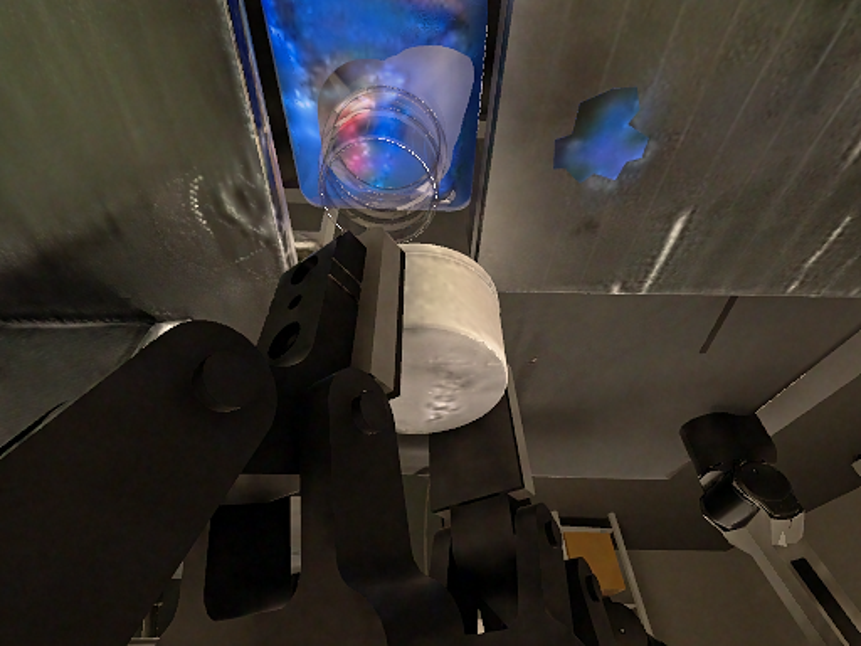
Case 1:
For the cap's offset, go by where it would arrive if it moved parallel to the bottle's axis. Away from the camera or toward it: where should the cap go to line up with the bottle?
Toward it

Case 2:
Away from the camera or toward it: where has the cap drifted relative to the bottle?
Away from it

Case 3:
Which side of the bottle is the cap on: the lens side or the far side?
the far side

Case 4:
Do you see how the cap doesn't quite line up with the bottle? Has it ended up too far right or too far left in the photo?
It's ended up too far right.
